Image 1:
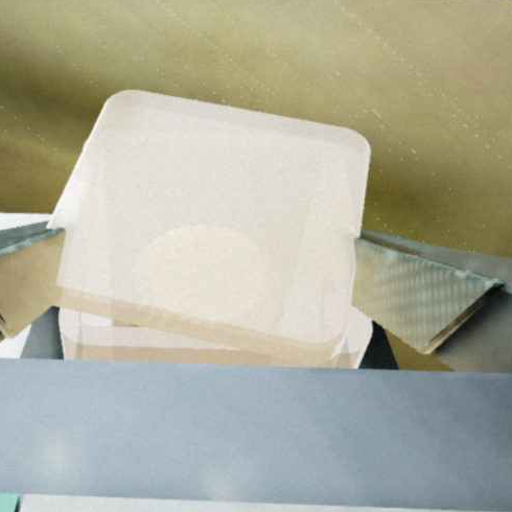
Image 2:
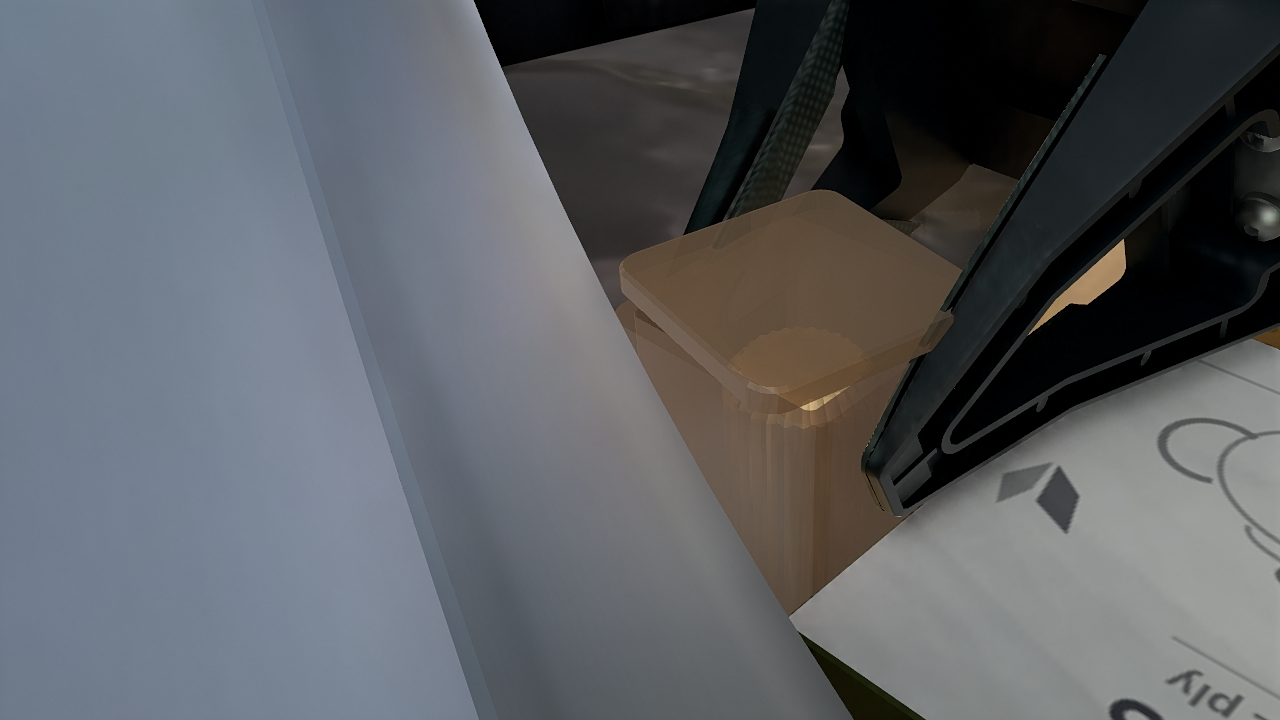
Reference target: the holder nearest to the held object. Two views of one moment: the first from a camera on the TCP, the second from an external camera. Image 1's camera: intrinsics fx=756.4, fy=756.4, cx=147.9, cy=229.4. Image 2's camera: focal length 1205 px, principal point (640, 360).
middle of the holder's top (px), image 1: (213, 228)
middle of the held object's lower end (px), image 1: (209, 217)
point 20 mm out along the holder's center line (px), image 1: (225, 119)
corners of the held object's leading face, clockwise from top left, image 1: (112, 101), (367, 149), (340, 373), (23, 298)
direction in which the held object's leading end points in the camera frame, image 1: [-0.01, 0.64, 0.77]
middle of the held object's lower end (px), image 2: (799, 299)
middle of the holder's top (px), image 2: (797, 307)
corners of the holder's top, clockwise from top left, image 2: (601, 314), (784, 209), (999, 300), (813, 435)
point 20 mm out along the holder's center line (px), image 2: (797, 182)
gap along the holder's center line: 2 mm
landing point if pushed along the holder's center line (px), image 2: (799, 310)
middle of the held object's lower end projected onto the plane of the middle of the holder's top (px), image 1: (209, 226)
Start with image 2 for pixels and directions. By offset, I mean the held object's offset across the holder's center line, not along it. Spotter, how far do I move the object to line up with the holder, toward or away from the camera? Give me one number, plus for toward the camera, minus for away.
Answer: -1 mm
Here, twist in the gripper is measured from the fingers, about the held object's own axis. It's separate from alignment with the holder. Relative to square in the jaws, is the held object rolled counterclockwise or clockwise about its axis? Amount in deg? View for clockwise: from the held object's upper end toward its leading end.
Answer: clockwise, 13°
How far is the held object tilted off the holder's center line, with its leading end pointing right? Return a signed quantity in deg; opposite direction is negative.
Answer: 0
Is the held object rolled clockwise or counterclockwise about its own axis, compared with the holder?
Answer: clockwise
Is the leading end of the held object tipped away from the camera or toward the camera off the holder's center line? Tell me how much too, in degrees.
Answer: 0°
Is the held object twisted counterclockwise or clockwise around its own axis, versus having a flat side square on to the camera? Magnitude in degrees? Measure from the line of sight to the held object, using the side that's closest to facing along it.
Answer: counterclockwise, 36°
